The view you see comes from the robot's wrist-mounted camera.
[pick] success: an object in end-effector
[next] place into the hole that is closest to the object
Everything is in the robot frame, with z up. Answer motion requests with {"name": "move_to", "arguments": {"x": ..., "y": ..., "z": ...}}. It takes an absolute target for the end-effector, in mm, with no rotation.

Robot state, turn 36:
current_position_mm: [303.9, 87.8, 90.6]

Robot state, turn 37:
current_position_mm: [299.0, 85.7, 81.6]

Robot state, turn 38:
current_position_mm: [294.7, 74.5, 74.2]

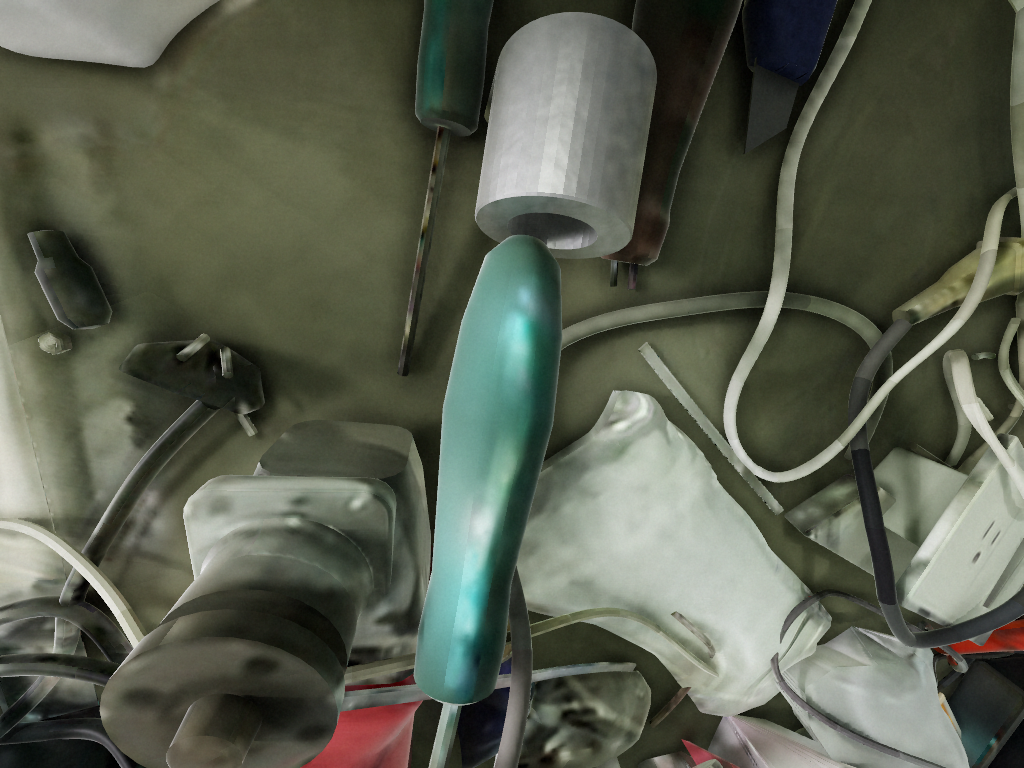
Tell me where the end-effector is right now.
[294.7, 74.5, 74.2]
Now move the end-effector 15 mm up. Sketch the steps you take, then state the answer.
Now at [294.7, 74.5, 74.2]
Move by [0.0, 0.0, 15.0]
x: 294.7 + 0.0 = 294.7
y: 74.5 + 0.0 = 74.5
z: 74.2 + 15.0 = 89.2
=> {"name": "move_to", "arguments": {"x": 294.7, "y": 74.5, "z": 89.2}}
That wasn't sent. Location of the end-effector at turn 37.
[299.0, 85.7, 81.6]
